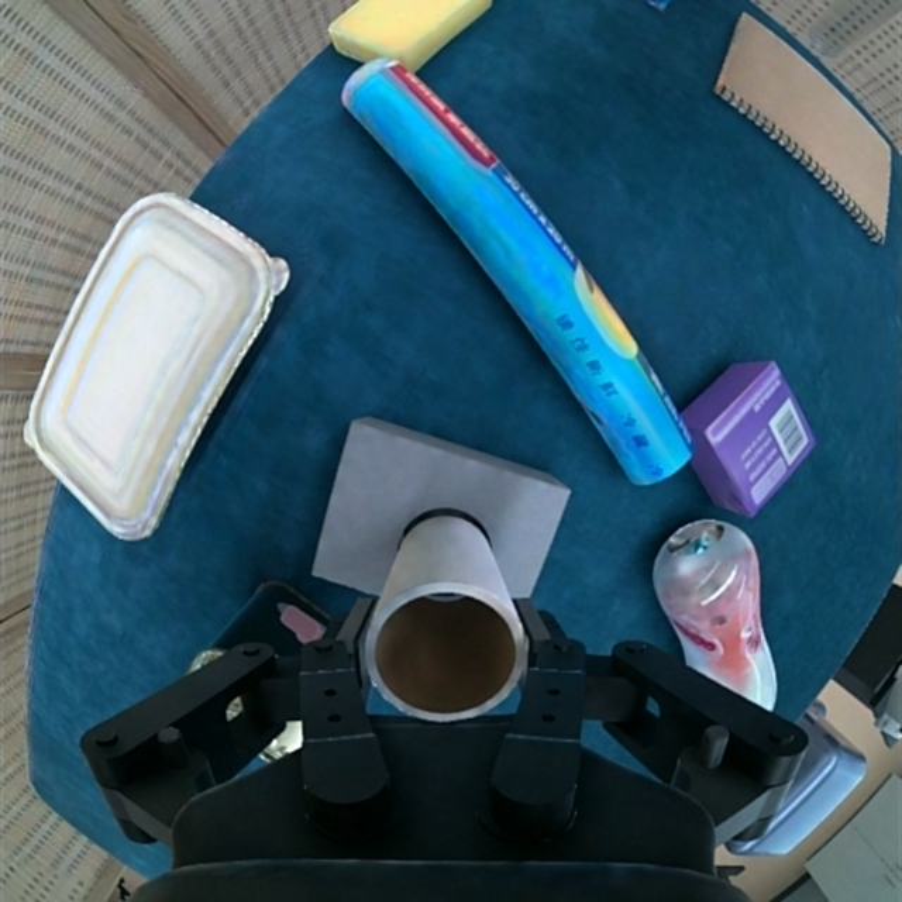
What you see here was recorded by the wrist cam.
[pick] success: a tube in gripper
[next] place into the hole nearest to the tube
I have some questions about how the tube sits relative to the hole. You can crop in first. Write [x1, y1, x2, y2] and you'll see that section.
[350, 460, 630, 740]
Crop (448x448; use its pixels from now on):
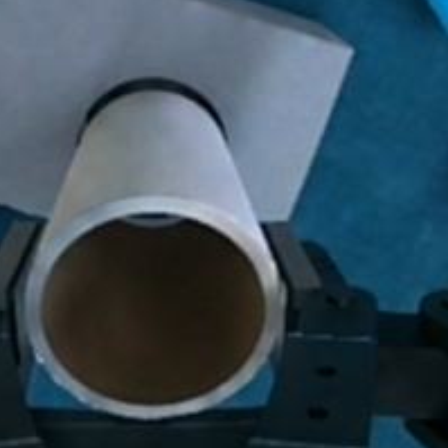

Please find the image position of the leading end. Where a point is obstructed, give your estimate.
(152, 165)

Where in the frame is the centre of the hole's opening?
(151, 150)

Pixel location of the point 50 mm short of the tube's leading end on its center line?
(152, 223)

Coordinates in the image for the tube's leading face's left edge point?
(76, 164)

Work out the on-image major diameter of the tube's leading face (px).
150 px

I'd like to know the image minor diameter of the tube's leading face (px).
143 px

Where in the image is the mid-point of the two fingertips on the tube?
(150, 272)

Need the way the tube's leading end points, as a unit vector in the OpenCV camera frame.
[-0.01, -0.03, 1.00]

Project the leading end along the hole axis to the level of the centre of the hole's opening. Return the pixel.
(152, 160)

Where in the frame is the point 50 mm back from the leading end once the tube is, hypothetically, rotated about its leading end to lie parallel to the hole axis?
(152, 240)

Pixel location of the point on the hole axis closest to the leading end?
(151, 155)

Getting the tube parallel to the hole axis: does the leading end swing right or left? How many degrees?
0°

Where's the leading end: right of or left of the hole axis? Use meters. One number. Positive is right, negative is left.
0.0001

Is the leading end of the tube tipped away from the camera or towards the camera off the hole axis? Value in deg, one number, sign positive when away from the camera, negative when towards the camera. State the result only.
5

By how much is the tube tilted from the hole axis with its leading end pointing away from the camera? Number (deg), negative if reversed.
5

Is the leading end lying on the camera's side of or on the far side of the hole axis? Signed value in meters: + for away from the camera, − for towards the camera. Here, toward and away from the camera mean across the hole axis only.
0.0031

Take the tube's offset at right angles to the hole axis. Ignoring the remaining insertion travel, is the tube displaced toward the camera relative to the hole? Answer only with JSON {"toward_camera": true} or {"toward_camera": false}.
{"toward_camera": false}
